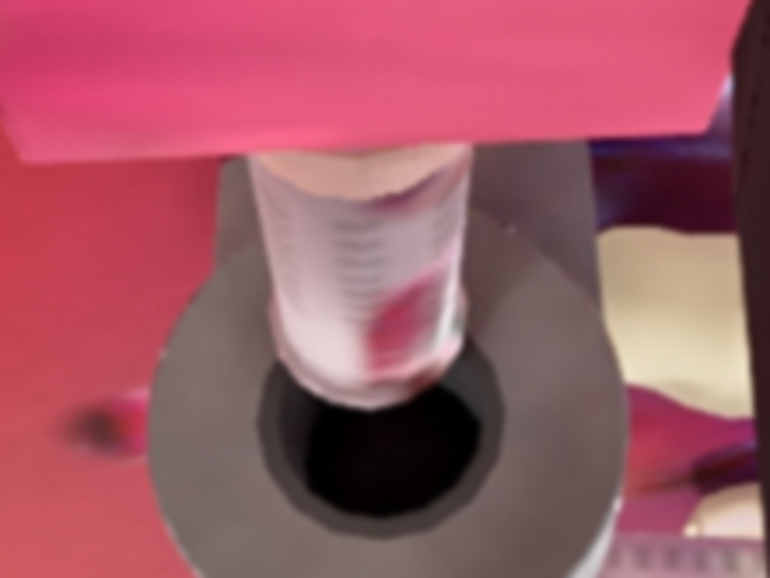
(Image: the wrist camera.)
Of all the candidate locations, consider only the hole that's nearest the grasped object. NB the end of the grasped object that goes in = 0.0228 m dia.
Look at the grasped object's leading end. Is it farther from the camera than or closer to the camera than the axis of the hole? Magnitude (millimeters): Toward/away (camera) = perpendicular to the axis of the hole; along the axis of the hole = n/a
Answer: farther, 11.6 mm
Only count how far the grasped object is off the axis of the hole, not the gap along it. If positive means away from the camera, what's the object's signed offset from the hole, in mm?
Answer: +11.6 mm
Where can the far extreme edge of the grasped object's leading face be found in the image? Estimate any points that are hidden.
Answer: [337, 232]
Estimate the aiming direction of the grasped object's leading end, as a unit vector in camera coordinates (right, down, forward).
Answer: [0.13, 0.34, 0.93]
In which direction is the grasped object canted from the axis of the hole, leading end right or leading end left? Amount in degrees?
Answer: left, 5.1°
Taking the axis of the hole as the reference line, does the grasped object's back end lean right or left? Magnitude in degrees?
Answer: right, 5.1°
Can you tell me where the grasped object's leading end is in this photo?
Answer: [367, 317]
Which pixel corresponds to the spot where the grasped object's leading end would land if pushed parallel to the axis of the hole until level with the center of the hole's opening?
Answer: [369, 323]
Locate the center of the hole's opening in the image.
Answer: [378, 417]
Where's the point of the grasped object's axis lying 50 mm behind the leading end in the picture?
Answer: [357, 130]
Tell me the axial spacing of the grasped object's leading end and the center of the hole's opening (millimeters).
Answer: 2.1 mm
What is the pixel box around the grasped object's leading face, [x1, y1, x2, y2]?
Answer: [271, 228, 465, 410]
